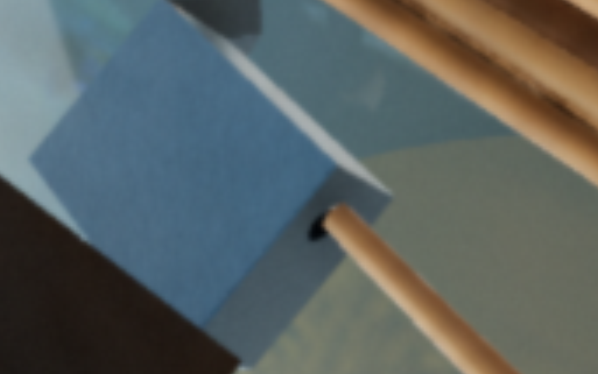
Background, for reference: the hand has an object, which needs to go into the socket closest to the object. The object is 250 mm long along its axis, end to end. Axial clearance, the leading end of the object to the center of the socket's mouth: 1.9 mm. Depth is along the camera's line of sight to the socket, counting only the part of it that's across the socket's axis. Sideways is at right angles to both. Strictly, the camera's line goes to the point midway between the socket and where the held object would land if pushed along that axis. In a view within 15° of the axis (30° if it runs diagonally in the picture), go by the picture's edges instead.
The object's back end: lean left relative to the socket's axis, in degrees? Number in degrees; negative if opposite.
0
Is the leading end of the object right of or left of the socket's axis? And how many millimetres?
right, 2.6 mm
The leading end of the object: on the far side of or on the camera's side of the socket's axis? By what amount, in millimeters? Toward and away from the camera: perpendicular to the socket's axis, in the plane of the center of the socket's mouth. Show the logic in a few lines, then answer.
Leading end at x=332, y=212, socket at x=323, y=225
Gap along the axis ≈ 1.9 mm
Pushed straight in, it lands at x=325, y=205
Its miss has a component of 12.4 px towards the camera
Scale that way ≈ 2.89 px/mm
Offset = 12.4 / 2.89 = 4.3 mm
Final answer: camera's side, 4.3 mm
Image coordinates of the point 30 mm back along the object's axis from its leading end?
x=463, y=345
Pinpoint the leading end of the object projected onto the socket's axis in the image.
x=330, y=232
